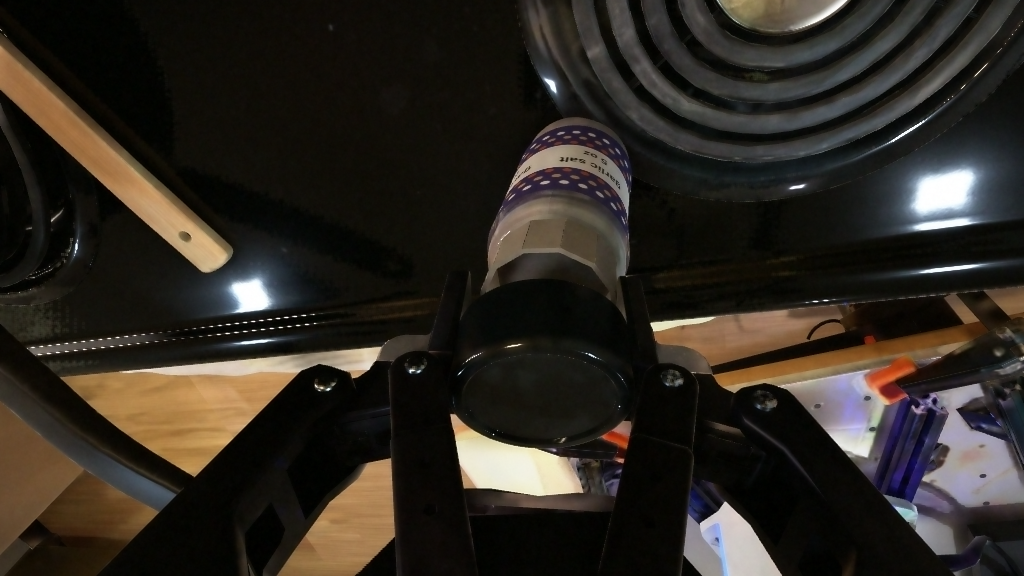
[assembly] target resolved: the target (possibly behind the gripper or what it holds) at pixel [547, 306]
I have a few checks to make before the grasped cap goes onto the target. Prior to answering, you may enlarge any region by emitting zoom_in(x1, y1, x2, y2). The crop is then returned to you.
zoom_in(430, 190, 680, 440)
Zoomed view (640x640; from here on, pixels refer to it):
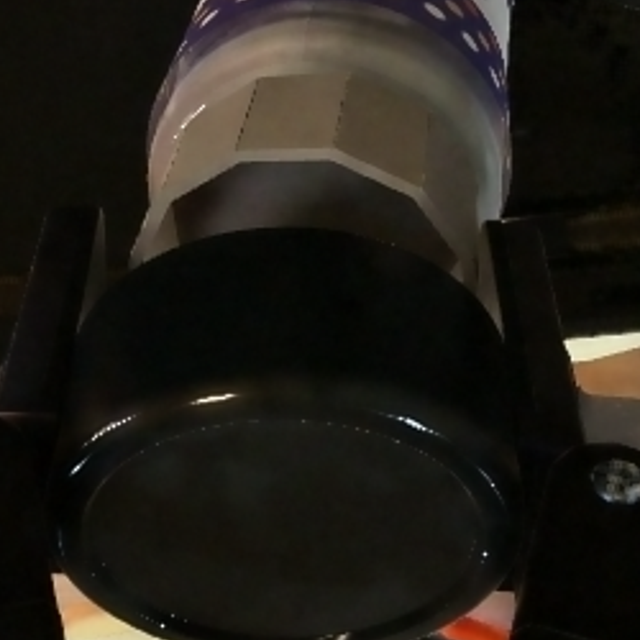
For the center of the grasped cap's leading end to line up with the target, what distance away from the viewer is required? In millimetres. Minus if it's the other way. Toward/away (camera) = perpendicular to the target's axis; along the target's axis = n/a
-0.4
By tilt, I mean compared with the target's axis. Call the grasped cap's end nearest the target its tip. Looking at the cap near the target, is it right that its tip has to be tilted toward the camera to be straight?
No
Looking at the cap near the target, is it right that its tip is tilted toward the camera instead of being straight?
Yes
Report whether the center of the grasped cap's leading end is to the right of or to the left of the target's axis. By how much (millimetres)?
right, 0.7 mm
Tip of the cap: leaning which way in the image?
Left
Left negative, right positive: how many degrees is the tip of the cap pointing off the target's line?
-7°
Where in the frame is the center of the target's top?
(300, 299)
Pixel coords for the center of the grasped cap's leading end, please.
(291, 375)
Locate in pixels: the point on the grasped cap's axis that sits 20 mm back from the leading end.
(284, 537)
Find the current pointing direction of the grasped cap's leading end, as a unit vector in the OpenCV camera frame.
[0.07, -0.70, 0.71]
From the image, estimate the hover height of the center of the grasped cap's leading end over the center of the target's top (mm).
12.8 mm
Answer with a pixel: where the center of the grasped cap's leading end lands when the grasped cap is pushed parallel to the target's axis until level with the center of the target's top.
(306, 303)
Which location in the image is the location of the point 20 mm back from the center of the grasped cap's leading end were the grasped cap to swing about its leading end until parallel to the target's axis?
(263, 511)
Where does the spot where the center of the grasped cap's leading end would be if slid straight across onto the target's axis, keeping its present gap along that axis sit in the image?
(285, 371)
